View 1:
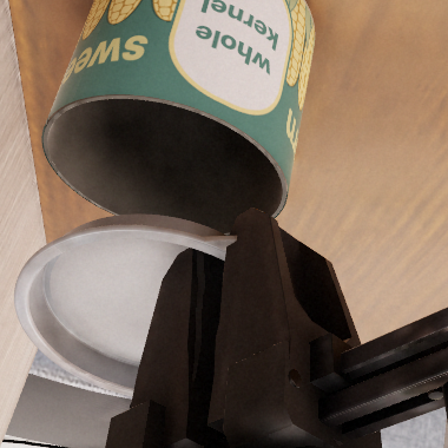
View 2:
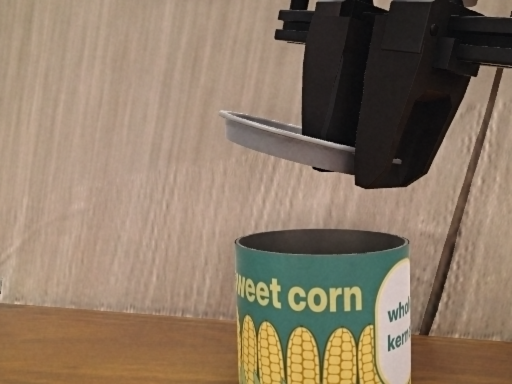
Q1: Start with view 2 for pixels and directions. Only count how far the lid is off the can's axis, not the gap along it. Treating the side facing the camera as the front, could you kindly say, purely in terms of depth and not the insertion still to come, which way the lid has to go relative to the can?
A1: Toward the back
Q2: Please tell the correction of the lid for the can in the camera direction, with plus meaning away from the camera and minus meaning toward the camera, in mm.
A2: +6 mm
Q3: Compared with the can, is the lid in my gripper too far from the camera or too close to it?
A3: It's too close to the camera.
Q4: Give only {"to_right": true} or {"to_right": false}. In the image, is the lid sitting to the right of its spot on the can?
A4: {"to_right": false}
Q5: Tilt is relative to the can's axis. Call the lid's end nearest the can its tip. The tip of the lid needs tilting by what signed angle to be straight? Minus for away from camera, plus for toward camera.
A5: +5°
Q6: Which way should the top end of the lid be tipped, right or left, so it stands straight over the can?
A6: It should be tipped left.
